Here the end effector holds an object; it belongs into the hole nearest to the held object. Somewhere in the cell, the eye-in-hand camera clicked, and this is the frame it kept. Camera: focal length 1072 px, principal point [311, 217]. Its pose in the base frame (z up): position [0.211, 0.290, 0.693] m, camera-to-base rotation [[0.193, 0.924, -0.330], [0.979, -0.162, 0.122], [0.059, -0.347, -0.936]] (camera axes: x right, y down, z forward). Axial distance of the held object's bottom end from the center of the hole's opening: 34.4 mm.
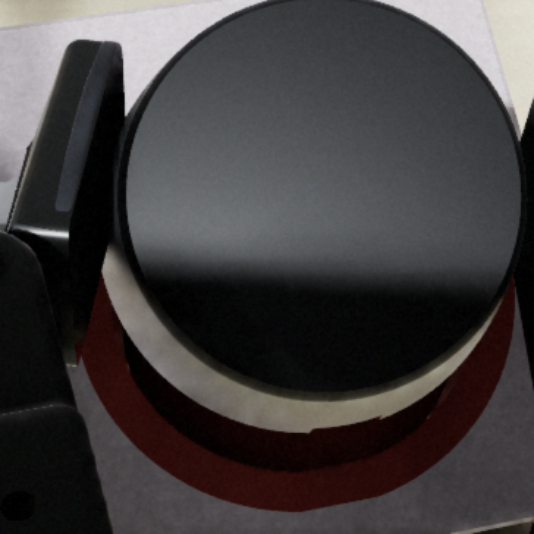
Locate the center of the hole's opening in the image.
[296, 283]
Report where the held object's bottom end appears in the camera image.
[307, 221]
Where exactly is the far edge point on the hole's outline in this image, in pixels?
[322, 118]
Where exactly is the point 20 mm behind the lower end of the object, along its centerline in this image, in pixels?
[315, 208]
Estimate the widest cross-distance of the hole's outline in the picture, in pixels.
369
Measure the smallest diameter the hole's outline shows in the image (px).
352
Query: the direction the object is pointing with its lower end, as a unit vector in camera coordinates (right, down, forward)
[-0.06, 0.09, 0.99]
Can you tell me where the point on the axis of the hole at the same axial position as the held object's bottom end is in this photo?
[306, 217]
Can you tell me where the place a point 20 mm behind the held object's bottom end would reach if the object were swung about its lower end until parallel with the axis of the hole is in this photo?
[315, 169]
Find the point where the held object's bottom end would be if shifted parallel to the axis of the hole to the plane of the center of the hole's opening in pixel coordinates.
[296, 287]
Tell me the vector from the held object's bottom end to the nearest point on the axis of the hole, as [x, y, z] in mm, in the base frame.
[-0.7, 0.1, 0.0]
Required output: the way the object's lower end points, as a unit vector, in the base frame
[-0.25, 0.05, -0.97]
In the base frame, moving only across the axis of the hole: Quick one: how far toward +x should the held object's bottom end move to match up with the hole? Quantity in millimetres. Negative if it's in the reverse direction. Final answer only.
-1
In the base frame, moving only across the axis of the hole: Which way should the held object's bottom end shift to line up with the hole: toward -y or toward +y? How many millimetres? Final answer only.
0 mm
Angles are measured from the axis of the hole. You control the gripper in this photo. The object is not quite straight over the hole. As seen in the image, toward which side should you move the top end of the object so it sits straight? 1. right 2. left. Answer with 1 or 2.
2
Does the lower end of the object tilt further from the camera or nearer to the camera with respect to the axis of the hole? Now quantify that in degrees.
15° further
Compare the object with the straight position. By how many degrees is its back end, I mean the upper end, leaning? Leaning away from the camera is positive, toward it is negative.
-15°
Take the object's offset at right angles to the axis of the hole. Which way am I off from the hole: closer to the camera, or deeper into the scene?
Closer to the camera.
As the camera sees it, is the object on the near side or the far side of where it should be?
the near side
